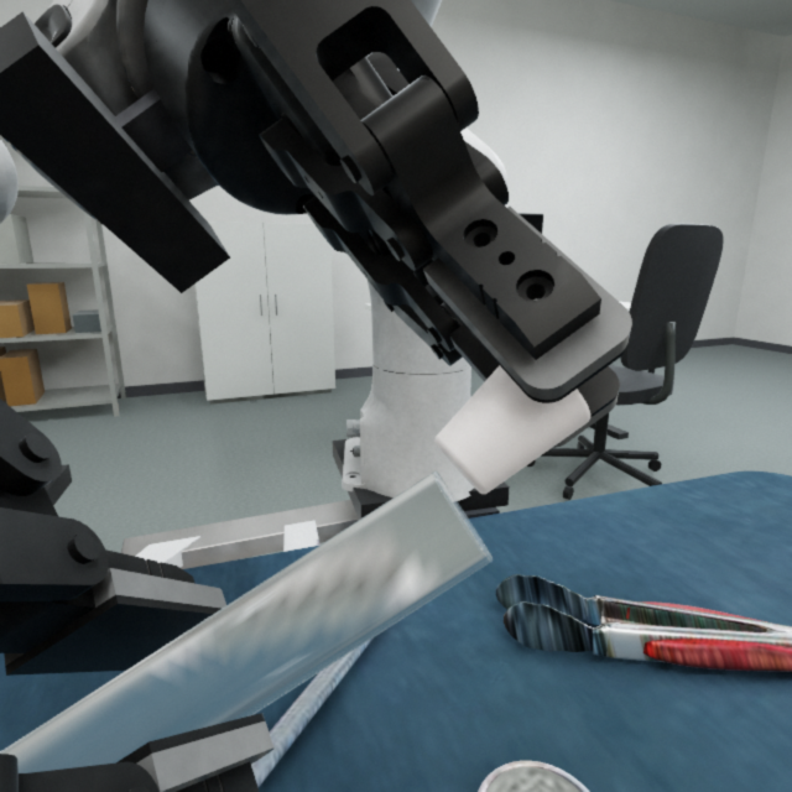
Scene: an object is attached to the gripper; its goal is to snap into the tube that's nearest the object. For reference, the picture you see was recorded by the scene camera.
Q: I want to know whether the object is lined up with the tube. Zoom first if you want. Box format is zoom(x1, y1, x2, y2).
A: zoom(300, 340, 590, 630)
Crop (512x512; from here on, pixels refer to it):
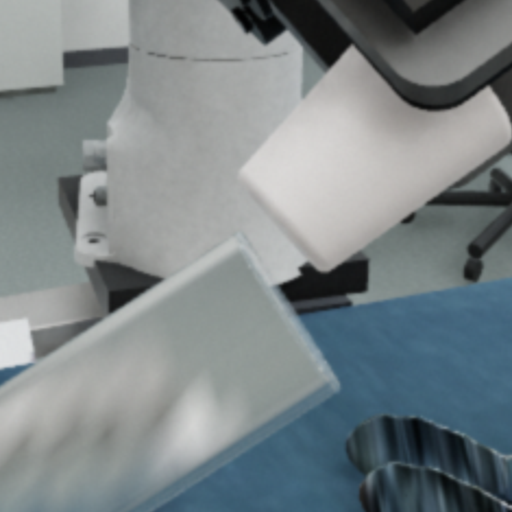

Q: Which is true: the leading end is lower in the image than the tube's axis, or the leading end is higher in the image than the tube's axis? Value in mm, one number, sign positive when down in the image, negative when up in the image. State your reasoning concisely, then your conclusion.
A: Leading end at (278, 225), tube at (290, 307)
Gap along the axis ≈ 4.0 mm
Pushed straight in, it lands at (249, 244)
Its miss has a component of 75.2 px up in the image
Scale that way ≈ 8.89 px/mm
Offset = 75.2 / 8.89 = 8.5 mm
Answer: -8.5

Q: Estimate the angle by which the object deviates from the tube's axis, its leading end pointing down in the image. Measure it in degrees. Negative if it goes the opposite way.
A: 9

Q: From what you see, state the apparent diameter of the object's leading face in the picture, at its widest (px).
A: 136

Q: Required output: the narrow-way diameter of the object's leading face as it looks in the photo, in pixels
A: 6

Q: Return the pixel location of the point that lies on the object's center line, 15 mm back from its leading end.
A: (375, 138)

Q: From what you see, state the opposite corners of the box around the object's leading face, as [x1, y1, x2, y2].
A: [234, 174, 324, 276]
